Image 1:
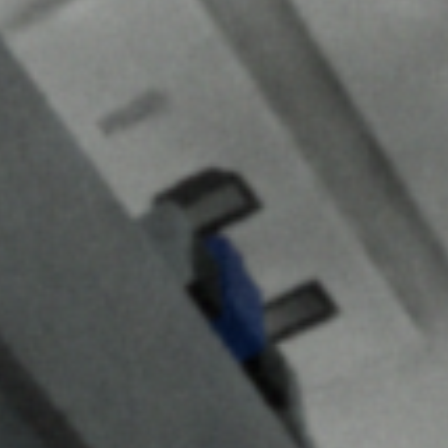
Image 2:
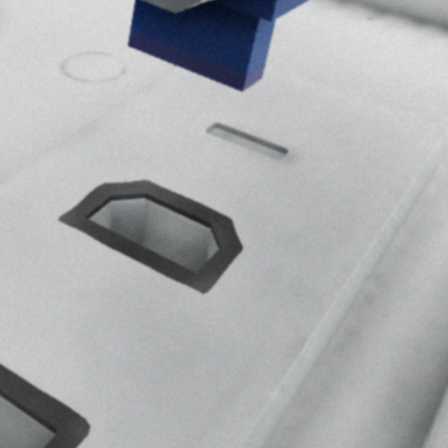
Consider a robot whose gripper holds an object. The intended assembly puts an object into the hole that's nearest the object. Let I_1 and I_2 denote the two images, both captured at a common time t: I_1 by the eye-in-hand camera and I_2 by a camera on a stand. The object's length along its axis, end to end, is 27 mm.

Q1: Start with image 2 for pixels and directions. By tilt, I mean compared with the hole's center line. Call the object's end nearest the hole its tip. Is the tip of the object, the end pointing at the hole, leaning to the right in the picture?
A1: No
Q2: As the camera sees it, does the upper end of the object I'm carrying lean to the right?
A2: Yes
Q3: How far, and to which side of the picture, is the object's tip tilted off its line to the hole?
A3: 6° to the left
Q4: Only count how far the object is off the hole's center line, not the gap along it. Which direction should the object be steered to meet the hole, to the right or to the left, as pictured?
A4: It should be steered to the left.
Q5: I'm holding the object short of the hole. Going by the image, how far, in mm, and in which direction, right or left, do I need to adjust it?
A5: 4 mm, left
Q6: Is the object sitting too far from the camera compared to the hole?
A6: Yes
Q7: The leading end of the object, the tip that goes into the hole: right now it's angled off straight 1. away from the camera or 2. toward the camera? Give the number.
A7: 2
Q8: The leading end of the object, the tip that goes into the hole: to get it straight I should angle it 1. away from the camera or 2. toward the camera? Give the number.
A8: 1
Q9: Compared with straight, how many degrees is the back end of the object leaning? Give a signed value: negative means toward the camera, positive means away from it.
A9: +4°
